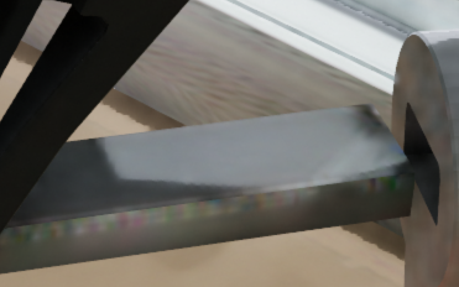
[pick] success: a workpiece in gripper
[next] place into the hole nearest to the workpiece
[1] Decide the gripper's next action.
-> Swing the workpiece's back end 3° up in the image and 9° away from the camera, pivoting on its leading end. Turn it 6° counterclockwise, as seen from its back end. Shift the workpiece 1.4 mm down in the image and 1.0 mm towards the camera. Then guide it straight in.
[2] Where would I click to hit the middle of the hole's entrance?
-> [421, 161]
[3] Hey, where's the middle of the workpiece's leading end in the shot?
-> [390, 156]
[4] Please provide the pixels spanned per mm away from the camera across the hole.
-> 1.2
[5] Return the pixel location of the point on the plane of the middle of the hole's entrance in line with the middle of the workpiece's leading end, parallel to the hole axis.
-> [419, 154]
